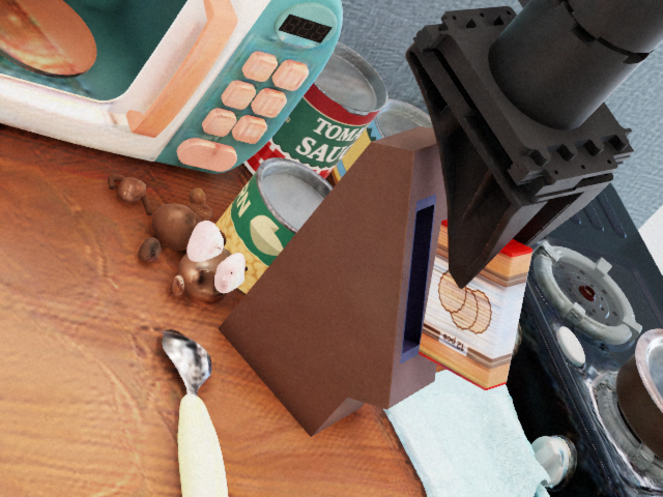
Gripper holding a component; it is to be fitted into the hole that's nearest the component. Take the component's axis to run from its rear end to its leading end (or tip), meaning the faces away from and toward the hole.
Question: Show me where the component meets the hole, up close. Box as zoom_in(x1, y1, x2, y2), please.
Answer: zoom_in(320, 150, 620, 450)
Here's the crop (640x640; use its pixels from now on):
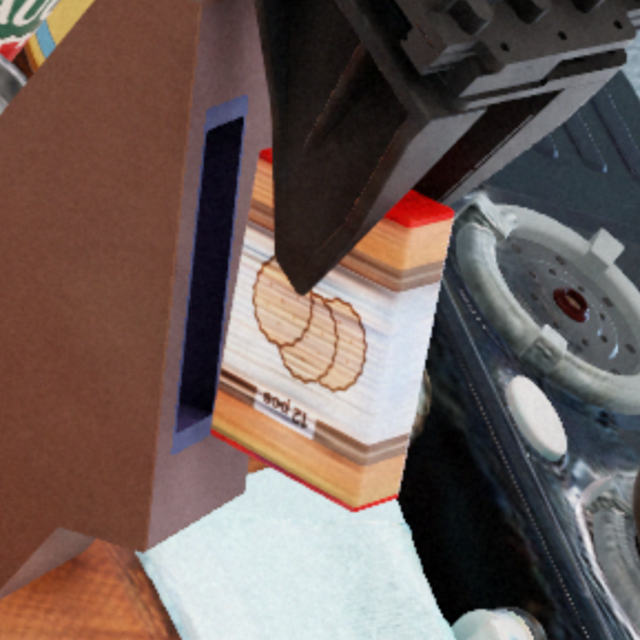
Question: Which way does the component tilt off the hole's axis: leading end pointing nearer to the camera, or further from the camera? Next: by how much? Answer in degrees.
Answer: further, 12°
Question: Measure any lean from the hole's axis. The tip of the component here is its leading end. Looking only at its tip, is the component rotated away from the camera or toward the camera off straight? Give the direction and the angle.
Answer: Away from the camera, 12°
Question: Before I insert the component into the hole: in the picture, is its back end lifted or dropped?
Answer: Dropped
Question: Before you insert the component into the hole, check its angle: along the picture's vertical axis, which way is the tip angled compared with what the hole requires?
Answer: Up
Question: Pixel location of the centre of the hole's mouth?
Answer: (209, 275)
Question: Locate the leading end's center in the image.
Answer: (255, 288)
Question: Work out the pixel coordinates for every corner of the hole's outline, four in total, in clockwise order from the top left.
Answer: (206, 130), (244, 115), (212, 414), (175, 434)
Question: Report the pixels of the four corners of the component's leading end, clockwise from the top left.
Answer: (257, 148), (304, 138), (253, 420), (207, 434)
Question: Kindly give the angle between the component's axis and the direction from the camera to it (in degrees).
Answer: 54°
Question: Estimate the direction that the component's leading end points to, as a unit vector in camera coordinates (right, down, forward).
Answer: [-0.68, -0.36, 0.64]
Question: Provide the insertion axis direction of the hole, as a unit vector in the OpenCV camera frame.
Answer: [-0.85, -0.22, 0.48]
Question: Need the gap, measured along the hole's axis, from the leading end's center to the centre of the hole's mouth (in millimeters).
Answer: 12.6 mm
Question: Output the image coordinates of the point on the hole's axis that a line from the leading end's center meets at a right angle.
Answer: (255, 287)
